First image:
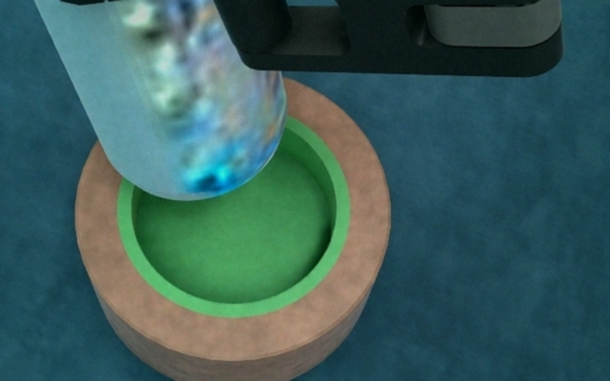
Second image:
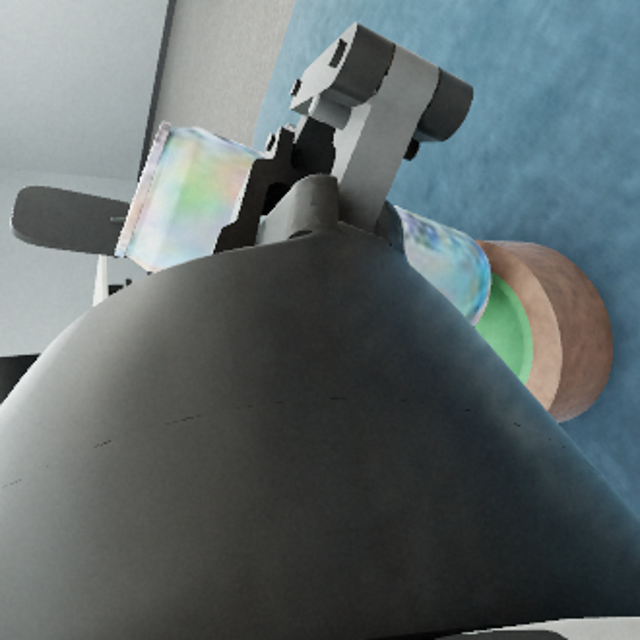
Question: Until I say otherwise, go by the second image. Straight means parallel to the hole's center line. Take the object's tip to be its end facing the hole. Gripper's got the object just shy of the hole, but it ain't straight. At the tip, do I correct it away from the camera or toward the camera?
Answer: Away
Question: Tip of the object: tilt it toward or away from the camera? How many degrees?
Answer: Away, 3°
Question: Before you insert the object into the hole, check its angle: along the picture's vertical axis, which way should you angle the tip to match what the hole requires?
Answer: Up
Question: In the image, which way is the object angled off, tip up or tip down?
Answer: Tip down
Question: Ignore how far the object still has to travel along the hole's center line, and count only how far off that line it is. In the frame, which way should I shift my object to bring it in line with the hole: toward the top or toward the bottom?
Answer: bottom
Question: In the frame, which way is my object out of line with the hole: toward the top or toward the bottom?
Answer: top
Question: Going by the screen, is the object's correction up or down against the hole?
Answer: The correction is down on the screen.
